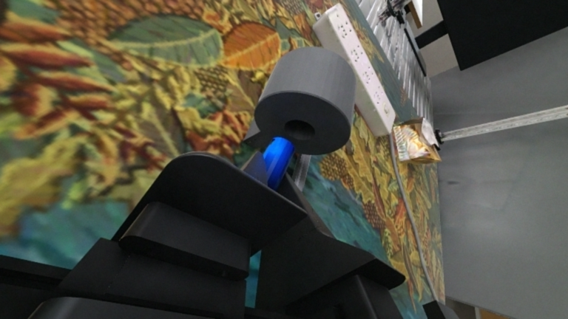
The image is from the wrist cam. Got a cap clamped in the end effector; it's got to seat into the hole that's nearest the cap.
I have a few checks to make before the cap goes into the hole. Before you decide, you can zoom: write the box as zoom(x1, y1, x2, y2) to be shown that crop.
zoom(220, 80, 330, 190)
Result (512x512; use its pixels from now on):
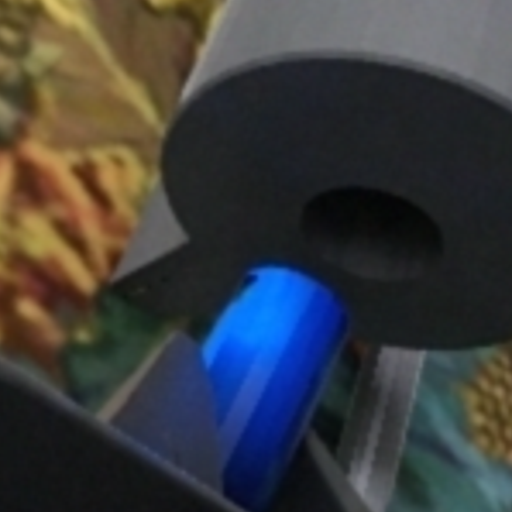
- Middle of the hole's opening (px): [371, 237]
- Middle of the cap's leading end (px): [296, 304]
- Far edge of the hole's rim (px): [357, 275]
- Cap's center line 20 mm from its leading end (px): [237, 421]
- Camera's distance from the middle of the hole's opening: 11.9 cm
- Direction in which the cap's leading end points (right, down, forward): [0.40, -0.82, 0.41]
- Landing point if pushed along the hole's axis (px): [320, 233]
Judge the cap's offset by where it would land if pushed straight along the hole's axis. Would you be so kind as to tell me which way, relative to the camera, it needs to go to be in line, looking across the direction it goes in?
Toward the camera
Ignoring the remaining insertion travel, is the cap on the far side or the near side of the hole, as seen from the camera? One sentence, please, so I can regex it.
It is on the far side.
